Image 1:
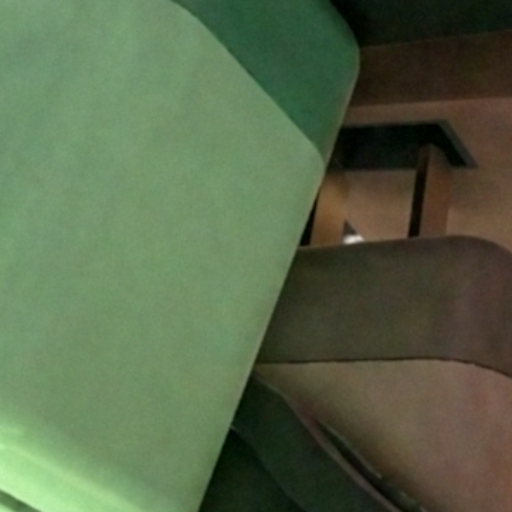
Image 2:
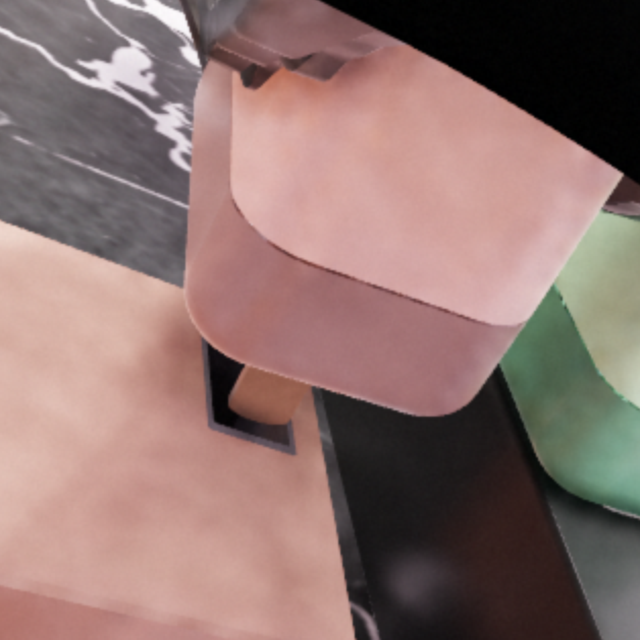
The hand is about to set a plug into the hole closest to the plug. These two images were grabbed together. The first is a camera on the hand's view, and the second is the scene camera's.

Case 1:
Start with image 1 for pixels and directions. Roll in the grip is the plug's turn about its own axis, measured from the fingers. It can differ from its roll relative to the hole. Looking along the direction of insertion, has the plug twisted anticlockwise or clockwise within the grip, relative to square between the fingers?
clockwise
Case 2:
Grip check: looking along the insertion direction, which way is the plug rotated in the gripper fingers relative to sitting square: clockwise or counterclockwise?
Clockwise
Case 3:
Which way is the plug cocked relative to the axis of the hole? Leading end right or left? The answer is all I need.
left
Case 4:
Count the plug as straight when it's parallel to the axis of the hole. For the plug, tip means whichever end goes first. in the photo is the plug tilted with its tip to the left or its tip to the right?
left
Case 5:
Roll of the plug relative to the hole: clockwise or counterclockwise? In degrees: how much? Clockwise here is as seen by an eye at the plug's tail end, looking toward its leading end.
clockwise, 2°
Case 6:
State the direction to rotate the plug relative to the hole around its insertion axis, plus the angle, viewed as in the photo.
counterclockwise, 2°
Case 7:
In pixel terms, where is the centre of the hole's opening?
(388, 147)
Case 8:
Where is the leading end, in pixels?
(384, 159)
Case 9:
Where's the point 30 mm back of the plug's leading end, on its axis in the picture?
(344, 421)
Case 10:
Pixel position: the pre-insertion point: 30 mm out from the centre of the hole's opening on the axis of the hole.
(310, 396)
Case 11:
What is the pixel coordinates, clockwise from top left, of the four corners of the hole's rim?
(311, 129), (438, 123), (468, 165), (344, 169)
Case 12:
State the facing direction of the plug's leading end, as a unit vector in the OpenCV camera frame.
[0.16, -0.86, 0.48]
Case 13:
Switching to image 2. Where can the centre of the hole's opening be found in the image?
(246, 385)
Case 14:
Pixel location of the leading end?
(254, 373)
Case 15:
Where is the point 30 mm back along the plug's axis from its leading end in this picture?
(382, 140)
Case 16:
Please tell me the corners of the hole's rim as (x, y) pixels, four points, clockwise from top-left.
(205, 327), (276, 352), (290, 447), (213, 422)
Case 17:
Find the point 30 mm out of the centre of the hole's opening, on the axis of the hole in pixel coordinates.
(390, 145)
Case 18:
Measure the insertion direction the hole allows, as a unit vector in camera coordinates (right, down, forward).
[-0.54, 0.71, 0.46]
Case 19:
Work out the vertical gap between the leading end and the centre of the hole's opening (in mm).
1.6 mm
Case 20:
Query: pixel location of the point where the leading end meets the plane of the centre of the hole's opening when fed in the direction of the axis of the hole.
(247, 385)
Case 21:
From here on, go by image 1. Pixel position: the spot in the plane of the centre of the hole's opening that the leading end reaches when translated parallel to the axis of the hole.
(388, 147)
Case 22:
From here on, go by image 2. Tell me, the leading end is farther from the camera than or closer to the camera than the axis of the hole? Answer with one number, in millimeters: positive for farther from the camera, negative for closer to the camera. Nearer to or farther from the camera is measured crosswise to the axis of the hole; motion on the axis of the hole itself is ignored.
0.0
